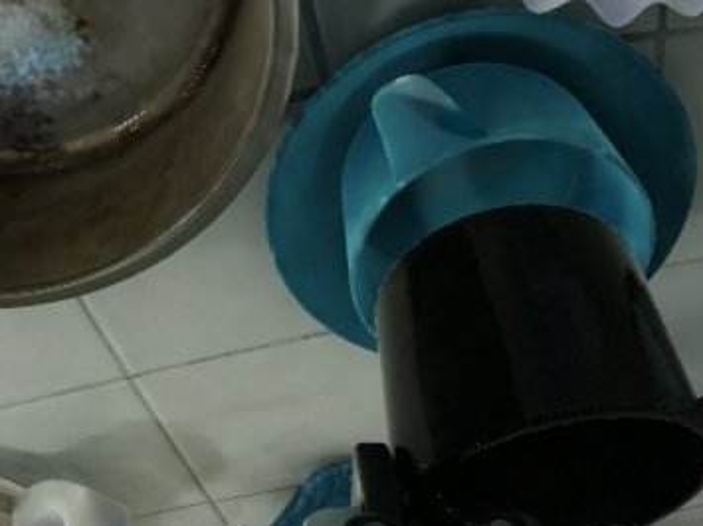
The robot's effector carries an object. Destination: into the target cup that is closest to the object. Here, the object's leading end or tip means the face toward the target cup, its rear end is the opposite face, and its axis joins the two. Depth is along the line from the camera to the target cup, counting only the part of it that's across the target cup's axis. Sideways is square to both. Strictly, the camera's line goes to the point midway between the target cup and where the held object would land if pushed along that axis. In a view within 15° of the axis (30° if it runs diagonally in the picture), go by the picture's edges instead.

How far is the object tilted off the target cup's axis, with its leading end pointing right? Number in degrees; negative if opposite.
+3
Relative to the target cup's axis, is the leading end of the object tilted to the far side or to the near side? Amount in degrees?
5° to the near side
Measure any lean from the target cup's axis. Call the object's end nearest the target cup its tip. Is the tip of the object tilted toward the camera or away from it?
toward
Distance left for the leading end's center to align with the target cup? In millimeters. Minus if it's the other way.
-3.2
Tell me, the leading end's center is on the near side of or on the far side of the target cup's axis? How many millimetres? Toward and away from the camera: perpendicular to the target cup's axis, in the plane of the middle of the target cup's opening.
14.2 mm to the near side
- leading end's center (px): [505, 293]
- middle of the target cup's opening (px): [508, 268]
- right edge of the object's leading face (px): [628, 256]
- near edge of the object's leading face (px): [472, 208]
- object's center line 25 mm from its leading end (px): [527, 371]
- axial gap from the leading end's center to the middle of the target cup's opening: 21.8 mm
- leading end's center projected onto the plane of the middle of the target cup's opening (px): [486, 239]
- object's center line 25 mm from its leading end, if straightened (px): [530, 365]
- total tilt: 5°
